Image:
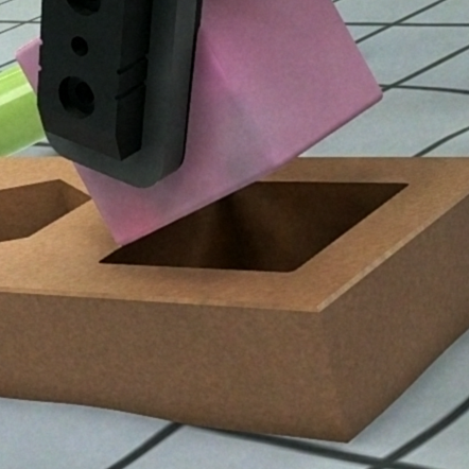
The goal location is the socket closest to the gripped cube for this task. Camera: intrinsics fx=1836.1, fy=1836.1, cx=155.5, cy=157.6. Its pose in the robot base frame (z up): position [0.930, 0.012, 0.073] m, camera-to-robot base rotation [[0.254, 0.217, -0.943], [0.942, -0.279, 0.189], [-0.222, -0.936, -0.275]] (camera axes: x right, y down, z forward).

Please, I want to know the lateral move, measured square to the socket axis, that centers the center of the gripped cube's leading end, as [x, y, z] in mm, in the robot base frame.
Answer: [-1.3, -1.1, 0.0]
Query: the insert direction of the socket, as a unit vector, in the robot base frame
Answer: [0.00, 0.00, -1.00]
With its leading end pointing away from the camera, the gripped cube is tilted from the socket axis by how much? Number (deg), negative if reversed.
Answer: -13
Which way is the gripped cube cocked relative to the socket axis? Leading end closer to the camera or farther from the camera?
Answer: Closer
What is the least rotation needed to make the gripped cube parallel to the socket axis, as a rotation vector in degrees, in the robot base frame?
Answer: [-13, 17, 0]
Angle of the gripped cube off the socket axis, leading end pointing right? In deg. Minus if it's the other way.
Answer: 17
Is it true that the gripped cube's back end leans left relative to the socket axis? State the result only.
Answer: Yes
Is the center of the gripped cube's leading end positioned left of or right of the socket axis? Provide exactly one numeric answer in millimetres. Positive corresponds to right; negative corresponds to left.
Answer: 1.4
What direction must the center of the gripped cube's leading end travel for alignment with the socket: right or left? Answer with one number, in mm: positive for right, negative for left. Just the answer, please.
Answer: -1.4
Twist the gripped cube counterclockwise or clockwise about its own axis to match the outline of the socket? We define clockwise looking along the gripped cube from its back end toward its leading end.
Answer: Clockwise
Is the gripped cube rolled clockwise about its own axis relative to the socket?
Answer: No
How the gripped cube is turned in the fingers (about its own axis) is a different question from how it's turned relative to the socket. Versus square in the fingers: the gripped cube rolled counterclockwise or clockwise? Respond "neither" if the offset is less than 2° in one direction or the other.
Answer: neither
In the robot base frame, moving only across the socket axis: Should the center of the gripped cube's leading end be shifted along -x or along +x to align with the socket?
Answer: -x
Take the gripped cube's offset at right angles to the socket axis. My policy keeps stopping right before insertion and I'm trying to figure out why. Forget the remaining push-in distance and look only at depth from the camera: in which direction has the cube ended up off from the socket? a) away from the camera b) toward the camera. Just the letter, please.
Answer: b
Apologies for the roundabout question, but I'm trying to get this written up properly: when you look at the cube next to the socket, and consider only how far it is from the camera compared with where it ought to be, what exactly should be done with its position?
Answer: Move it farther from the camera
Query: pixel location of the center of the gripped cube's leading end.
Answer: (253, 172)
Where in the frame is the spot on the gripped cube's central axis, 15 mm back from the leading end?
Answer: (205, 88)
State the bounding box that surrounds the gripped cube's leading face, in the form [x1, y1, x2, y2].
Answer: [116, 95, 389, 250]
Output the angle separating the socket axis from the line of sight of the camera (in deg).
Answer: 71°
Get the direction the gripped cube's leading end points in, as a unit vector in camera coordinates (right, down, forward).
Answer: [0.49, 0.87, 0.03]
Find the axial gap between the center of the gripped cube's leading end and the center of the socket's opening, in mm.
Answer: 8.4 mm
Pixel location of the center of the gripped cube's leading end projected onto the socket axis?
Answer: (243, 172)
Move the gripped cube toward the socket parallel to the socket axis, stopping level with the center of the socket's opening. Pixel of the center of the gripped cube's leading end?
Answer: (264, 222)
